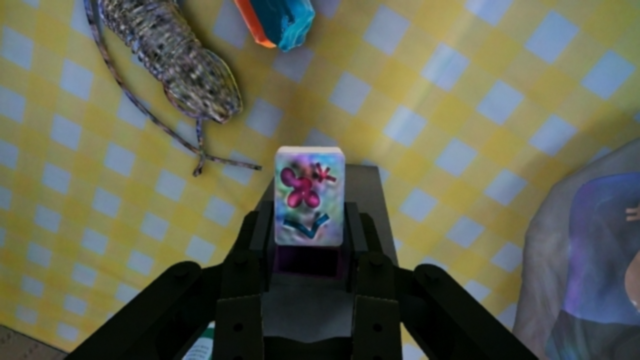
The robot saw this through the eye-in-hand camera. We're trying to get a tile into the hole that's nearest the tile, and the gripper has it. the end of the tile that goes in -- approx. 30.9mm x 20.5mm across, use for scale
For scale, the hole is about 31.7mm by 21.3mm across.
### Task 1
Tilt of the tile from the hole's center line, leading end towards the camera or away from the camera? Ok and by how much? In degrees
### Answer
10 deg towards

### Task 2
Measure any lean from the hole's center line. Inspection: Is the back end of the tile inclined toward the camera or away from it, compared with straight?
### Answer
The back end is inclined 10° away from the camera.

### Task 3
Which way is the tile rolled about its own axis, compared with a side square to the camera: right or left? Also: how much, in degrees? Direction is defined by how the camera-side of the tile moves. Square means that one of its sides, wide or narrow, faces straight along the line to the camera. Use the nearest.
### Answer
1 deg right

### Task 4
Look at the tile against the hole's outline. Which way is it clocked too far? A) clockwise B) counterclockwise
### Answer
B

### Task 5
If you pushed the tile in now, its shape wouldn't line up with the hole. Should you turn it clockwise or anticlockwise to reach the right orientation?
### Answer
Turn it clockwise.

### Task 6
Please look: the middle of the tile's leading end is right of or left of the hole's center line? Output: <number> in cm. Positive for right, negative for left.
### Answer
0.06
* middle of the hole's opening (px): (306, 259)
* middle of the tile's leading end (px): (308, 237)
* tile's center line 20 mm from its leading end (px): (309, 197)
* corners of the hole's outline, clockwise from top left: (279, 244), (338, 250), (337, 277), (269, 270)
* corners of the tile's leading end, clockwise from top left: (278, 228), (338, 230), (342, 247), (274, 246)
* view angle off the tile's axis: 66 deg
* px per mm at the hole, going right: 2.0
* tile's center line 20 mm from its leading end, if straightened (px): (310, 200)
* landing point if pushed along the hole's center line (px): (307, 260)
